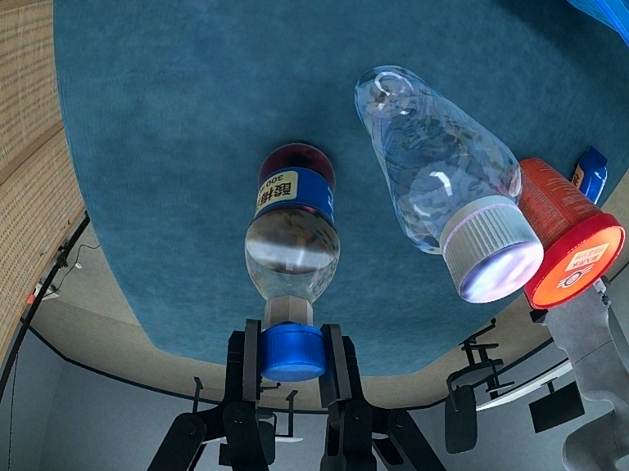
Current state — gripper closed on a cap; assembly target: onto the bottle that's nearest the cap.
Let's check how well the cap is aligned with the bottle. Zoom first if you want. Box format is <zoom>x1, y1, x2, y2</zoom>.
<zoom>230, 290, 340, 400</zoom>
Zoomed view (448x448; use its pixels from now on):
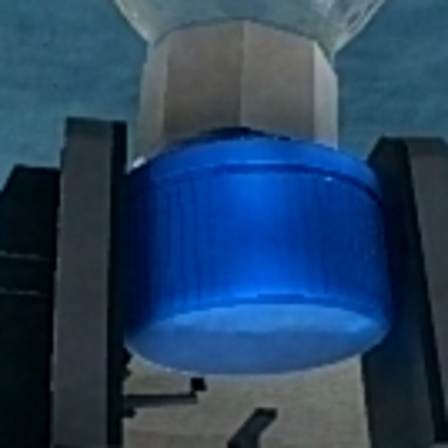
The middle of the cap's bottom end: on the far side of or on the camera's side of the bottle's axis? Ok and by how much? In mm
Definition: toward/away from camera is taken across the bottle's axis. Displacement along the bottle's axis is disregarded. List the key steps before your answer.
Leading end at [246, 197], bottle at [235, 172]
Gap along the axis ≈ 7.0 mm
Pushed straight on, it lands at [248, 144]
Its miss has a component of 28.3 px towards the camera
Scale that way ≈ 3.57 px/mm
Offset = 28.3 / 3.57 = 7.9 mm
So: camera's side, 7.9 mm
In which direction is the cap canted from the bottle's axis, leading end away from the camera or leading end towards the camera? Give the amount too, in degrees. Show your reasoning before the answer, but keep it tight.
If it were straight, the cap would be seen about 66° from end-on
It's seen about 65° from end-on
Its back end leans 66 - 65 = 1° towards the camera, so its leading end points away from the camera
So: away, 1 degree
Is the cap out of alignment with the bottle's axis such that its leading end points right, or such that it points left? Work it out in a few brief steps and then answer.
Leading end at [246, 197]
10 mm back along its center line: [252, 277]
If it were straight, that would be at [243, 277]
The difference has a component of 8.3 px right
At about 9.06 px/mm, that's 8.3 / 9.06 = 0.9 mm
Its back end leans asin(0.9 / 10) = 5° that way, so its leading end points left
So: left
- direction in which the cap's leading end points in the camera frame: [-0.10, -0.70, 0.71]
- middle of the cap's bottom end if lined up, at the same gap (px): [232, 223]
